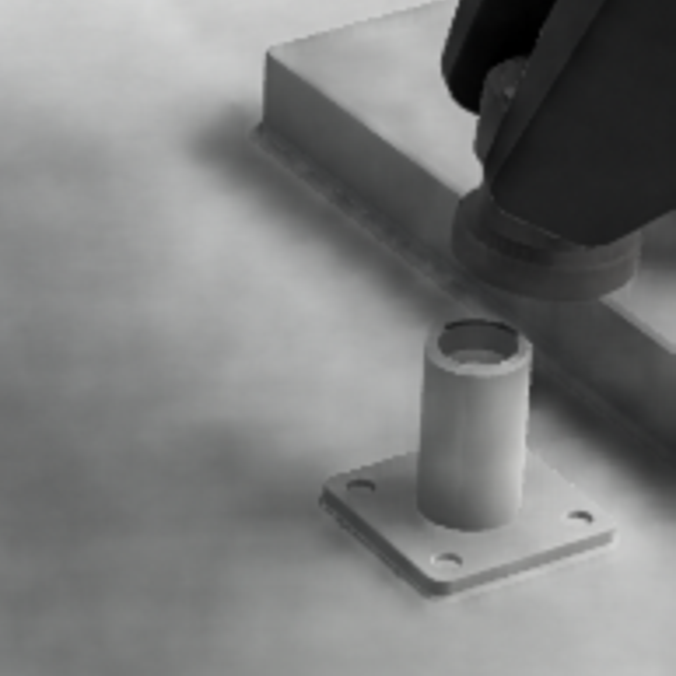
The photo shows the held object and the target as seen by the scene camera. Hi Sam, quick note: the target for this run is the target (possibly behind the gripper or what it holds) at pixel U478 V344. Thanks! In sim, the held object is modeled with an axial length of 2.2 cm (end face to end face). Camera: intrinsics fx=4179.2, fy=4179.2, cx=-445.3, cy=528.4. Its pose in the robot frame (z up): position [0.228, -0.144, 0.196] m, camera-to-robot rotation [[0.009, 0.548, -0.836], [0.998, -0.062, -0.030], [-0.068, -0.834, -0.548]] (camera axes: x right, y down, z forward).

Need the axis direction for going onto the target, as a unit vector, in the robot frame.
[0.00, 0.00, -1.00]
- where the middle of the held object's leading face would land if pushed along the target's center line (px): x=538, y=297
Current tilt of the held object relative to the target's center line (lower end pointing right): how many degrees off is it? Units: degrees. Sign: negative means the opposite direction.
-6
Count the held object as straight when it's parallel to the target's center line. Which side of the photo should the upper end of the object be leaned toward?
The left.
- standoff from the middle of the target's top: 3.7 mm
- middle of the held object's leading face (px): x=541, y=257
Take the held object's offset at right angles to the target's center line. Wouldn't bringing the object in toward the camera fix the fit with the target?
Yes
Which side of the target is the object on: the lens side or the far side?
the far side
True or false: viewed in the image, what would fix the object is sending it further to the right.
False
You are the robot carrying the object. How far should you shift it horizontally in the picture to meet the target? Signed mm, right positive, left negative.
-4.5 mm
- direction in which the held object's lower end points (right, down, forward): [-0.03, 0.83, 0.56]
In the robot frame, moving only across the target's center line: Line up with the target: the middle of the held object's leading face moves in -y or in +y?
-y
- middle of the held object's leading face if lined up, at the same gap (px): x=480, y=304
